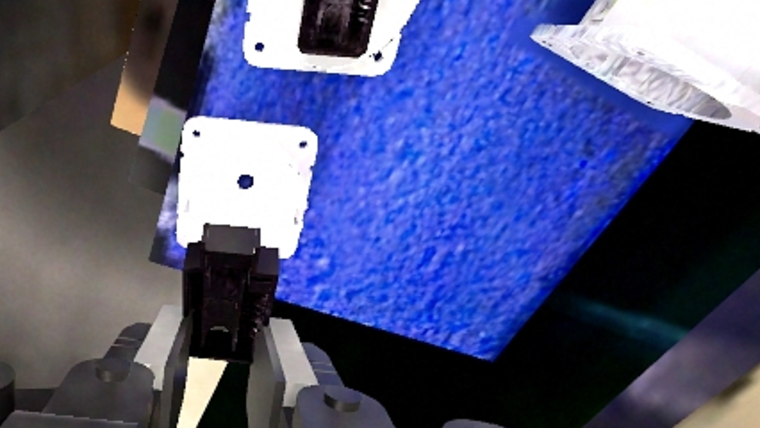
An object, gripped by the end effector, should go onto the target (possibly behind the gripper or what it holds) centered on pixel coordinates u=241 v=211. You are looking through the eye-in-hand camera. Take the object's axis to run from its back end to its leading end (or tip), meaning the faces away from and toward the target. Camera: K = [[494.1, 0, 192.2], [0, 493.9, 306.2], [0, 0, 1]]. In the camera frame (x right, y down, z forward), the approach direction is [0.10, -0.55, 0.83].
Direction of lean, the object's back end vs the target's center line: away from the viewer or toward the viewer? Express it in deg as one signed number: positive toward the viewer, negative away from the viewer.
-16

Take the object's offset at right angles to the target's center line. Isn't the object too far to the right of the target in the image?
No

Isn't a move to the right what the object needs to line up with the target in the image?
Yes

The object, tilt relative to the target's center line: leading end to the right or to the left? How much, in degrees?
right, 2°

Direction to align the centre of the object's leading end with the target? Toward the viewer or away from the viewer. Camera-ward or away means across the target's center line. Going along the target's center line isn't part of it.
away

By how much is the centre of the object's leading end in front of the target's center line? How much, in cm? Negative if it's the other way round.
0.87

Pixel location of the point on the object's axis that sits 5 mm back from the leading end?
(226, 304)

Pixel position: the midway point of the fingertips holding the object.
(220, 365)

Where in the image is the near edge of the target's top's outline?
(245, 145)

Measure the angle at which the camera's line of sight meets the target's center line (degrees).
23°

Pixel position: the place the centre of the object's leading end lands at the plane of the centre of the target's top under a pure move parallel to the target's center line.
(235, 184)
